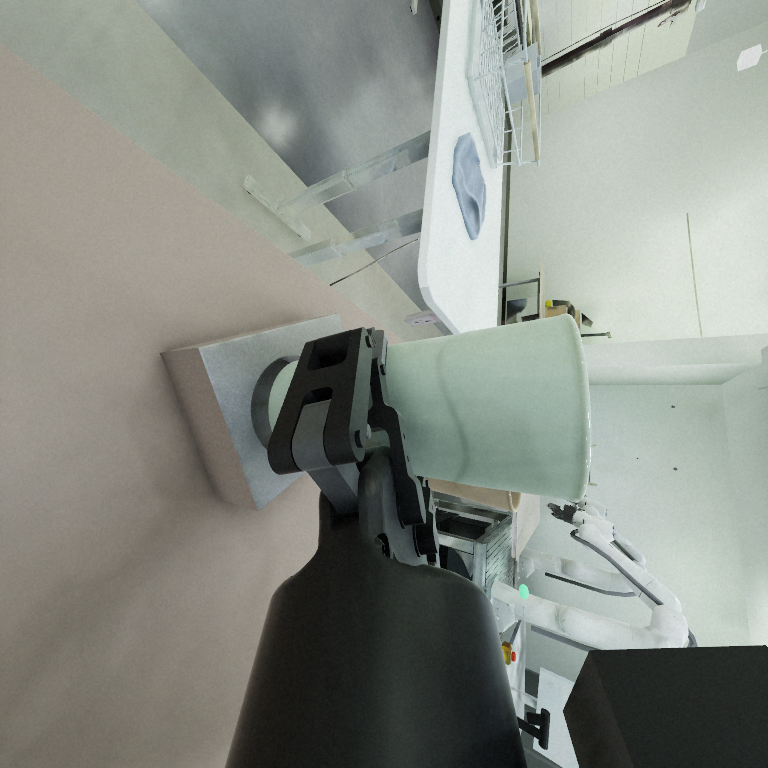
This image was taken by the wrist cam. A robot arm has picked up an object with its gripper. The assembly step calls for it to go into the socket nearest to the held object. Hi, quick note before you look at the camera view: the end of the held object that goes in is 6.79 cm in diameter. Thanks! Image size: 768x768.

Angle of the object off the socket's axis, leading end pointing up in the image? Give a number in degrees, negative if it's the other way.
-2
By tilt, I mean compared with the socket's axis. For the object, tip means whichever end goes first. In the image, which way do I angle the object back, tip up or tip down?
Tip up
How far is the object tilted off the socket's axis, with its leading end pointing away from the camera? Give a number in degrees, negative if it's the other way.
-9
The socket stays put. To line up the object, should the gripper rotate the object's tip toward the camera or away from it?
Rotate the tip 9° away from the camera.
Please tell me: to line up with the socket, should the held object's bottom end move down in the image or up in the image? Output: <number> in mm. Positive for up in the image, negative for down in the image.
0.8
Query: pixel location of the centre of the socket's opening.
(296, 406)
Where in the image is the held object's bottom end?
(301, 407)
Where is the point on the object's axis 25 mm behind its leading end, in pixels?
(332, 407)
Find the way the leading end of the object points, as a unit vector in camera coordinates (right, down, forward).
[-0.92, 0.04, 0.39]
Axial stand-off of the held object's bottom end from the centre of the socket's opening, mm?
5.1 mm
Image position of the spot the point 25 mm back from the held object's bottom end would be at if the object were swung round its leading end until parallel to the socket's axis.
(329, 408)
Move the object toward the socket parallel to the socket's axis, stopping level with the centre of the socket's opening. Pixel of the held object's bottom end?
(296, 407)
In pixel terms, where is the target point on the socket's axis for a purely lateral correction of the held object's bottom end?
(301, 406)
